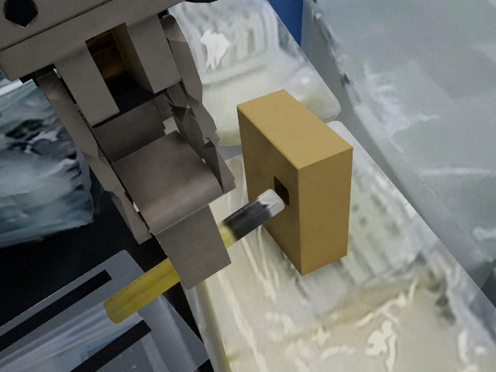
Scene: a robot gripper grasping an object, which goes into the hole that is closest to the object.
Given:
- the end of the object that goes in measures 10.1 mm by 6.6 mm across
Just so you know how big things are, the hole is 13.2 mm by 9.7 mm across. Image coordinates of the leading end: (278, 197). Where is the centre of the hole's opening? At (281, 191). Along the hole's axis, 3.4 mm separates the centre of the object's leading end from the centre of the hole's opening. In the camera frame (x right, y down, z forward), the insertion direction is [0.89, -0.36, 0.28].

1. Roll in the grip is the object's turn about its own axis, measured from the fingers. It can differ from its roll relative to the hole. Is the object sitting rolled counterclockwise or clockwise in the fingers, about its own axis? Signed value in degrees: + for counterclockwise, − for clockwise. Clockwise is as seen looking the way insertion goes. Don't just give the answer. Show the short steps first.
Across its leading end, its midline runs from (272, 191) to (284, 204)
Square in the fingers, that would run from (272, 191) to (284, 204)
So it's rolled about 0°
So: 0
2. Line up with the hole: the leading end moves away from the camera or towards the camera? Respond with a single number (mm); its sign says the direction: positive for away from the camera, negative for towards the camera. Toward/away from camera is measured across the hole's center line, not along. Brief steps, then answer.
Leading end at (278, 197), hole at (281, 191)
Gap along the axis ≈ 3.4 mm
Pushed straight in, it lands at (285, 194)
Its miss has a component of 2.3 px towards the camera
Scale that way ≈ 0.8 px/mm
Offset = 2.3 / 0.8 = 2.9 mm
So: 2.9
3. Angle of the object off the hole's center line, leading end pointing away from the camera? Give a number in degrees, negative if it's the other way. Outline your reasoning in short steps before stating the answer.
If it were straight, the object would be seen about 71° from end-on
It's seen about 79° from end-on
Its back end leans 79 - 71 = 8° away from the camera, so its leading end points towards the camera
So: -8
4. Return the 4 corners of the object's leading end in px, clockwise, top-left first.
(270, 186), (283, 199), (286, 208), (274, 195)
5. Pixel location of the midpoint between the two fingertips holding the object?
(194, 252)
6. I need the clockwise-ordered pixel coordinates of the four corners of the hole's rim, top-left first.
(273, 174), (288, 191), (289, 208), (274, 190)
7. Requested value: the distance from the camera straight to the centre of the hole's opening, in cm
21.1 cm
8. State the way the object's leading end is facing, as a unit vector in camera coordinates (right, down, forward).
[0.82, -0.55, 0.16]
